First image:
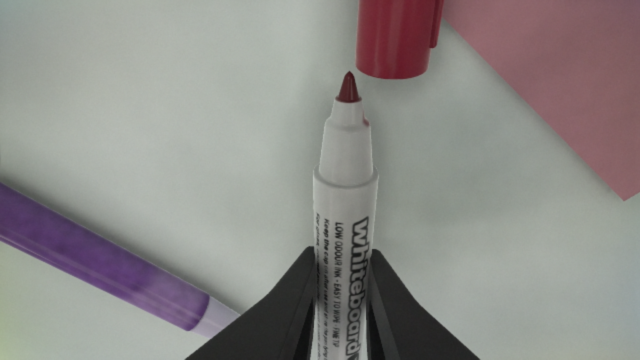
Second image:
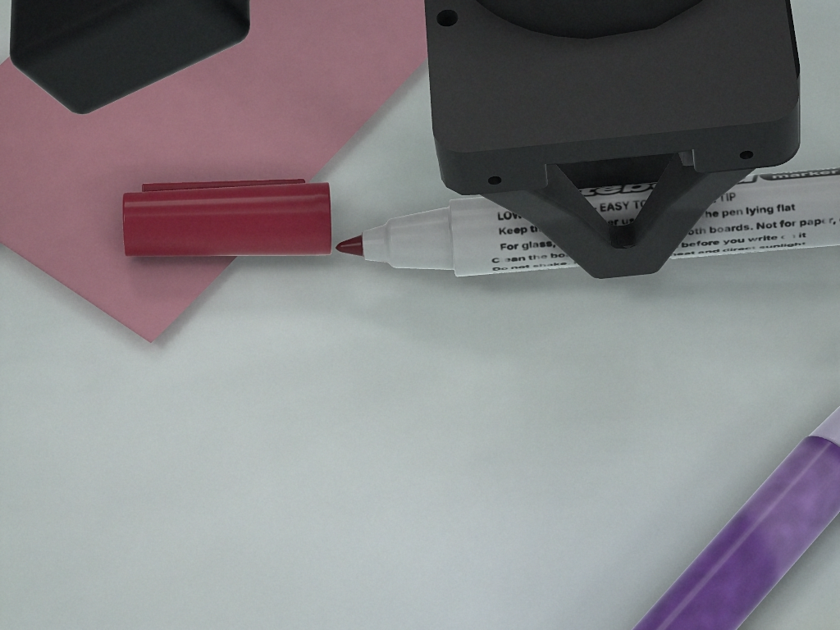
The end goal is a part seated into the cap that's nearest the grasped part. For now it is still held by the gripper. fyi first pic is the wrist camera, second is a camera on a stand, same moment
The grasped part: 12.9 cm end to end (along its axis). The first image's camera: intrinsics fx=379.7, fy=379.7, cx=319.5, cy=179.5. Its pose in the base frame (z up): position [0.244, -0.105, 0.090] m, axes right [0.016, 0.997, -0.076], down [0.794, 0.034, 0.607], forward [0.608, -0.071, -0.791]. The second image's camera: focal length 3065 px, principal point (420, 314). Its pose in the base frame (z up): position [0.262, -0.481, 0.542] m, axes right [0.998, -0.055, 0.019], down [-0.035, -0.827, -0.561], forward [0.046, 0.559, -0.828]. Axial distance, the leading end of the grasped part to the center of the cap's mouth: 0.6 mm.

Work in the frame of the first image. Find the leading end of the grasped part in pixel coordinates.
(349, 70)
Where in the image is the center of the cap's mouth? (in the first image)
(391, 65)
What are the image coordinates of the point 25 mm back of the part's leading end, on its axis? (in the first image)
(345, 171)
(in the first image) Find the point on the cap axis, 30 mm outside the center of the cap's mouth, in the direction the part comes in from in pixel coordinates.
(379, 176)
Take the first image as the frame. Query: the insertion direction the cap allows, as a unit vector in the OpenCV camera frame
[-0.02, -0.79, -0.61]
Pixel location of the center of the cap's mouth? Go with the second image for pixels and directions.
(330, 218)
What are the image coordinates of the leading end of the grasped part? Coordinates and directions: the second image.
(334, 247)
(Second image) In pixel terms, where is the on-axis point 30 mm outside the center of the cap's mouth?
(469, 214)
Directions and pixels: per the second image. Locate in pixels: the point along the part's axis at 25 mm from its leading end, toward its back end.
(452, 238)
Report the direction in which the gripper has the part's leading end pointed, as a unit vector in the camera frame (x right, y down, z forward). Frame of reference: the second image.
[-1.00, 0.08, 0.04]
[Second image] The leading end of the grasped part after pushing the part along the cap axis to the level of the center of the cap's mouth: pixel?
(331, 248)
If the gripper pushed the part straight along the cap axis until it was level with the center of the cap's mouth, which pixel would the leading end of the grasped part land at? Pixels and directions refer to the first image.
(349, 67)
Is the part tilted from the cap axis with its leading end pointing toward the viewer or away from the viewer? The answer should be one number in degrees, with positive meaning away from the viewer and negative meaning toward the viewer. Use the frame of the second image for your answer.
5
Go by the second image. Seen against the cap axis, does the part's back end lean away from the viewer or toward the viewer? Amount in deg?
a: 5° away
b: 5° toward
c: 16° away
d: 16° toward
b
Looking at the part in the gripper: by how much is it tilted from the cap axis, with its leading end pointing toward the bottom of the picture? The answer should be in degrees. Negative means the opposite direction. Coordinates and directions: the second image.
3
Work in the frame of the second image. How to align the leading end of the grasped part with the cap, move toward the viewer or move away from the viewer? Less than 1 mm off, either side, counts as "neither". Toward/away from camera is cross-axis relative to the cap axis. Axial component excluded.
away
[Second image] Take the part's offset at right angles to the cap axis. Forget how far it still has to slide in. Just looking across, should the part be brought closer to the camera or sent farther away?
farther away
